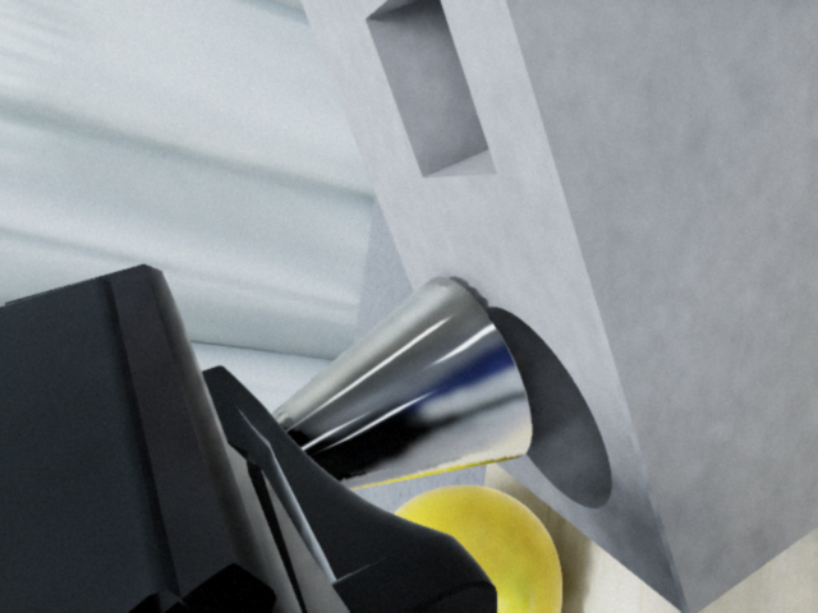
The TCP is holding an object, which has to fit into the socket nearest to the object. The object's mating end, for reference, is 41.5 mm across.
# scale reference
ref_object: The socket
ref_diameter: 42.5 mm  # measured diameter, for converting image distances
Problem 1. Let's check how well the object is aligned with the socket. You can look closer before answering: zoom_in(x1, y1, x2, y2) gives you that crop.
zoom_in(230, 103, 740, 613)
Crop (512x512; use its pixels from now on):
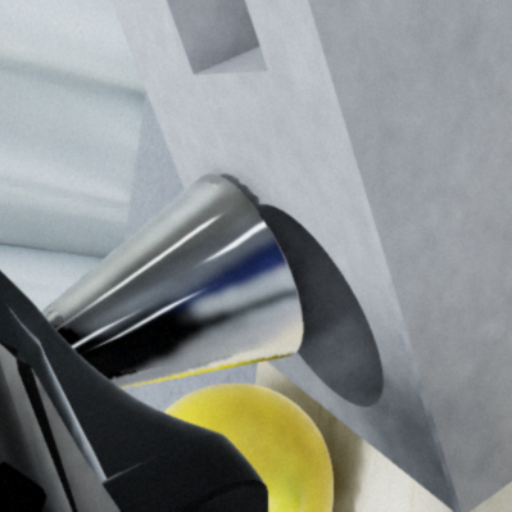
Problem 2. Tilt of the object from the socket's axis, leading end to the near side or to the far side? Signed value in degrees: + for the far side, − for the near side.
4
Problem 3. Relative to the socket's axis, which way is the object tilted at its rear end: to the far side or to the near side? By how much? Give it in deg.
4° to the near side
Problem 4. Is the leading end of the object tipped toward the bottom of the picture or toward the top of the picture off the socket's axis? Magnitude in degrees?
2° down
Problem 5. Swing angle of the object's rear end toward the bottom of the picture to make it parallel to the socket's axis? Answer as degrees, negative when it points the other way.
2
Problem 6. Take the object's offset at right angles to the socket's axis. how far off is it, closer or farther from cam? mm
farther, 12.1 mm
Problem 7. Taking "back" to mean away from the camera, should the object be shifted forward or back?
forward
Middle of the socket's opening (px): (306, 305)
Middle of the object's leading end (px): (243, 265)
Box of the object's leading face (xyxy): [194, 173, 303, 355]
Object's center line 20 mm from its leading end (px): (159, 305)
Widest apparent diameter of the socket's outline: 230 px
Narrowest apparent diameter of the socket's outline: 80 px
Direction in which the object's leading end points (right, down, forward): [0.87, -0.38, 0.31]
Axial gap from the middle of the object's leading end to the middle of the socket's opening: 3.4 mm
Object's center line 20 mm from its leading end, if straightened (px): (160, 309)
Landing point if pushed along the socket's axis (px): (257, 257)
